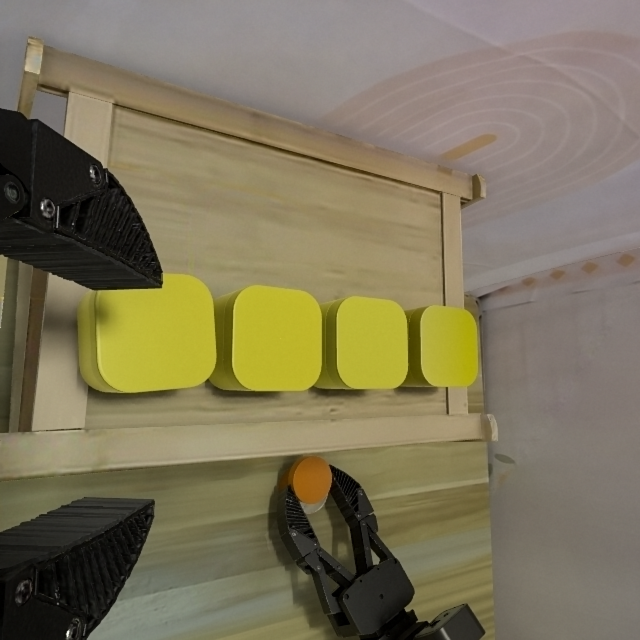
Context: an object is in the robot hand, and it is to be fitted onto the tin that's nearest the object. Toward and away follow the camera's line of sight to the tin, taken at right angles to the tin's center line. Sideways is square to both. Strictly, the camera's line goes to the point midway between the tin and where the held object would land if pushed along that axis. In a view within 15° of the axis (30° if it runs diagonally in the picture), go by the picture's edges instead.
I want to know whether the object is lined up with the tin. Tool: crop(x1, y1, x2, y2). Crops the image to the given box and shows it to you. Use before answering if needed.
crop(250, 410, 390, 550)
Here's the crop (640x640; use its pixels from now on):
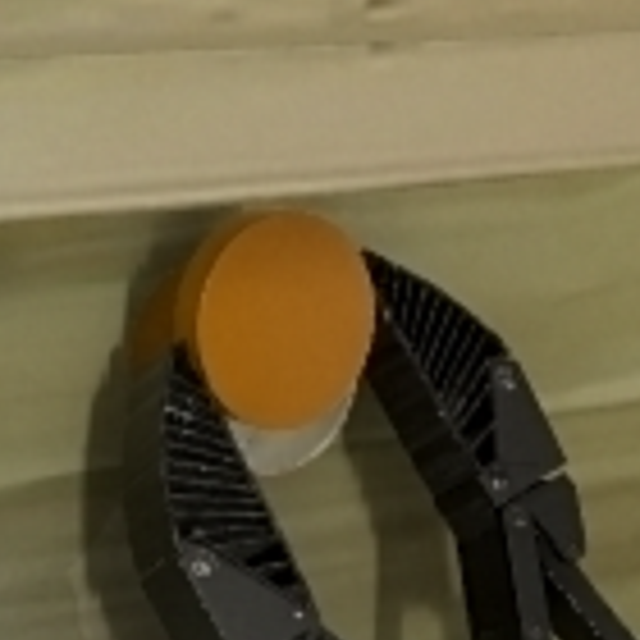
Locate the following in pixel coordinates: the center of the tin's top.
(276, 370)
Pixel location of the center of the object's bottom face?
(264, 314)
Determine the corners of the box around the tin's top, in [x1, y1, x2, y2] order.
[189, 266, 360, 476]
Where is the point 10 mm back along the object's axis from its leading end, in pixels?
(286, 319)
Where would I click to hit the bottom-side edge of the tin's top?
(252, 475)
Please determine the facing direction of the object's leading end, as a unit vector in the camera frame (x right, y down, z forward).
[-0.56, 0.12, 0.82]
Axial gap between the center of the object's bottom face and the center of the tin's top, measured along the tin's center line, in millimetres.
1.6 mm
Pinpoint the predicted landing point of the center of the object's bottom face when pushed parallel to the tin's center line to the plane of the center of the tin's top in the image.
(260, 314)
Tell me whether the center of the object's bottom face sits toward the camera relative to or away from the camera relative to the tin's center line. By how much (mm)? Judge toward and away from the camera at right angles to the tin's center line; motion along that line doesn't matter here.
8.6 mm toward
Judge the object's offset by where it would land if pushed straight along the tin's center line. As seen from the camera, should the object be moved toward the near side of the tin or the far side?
far
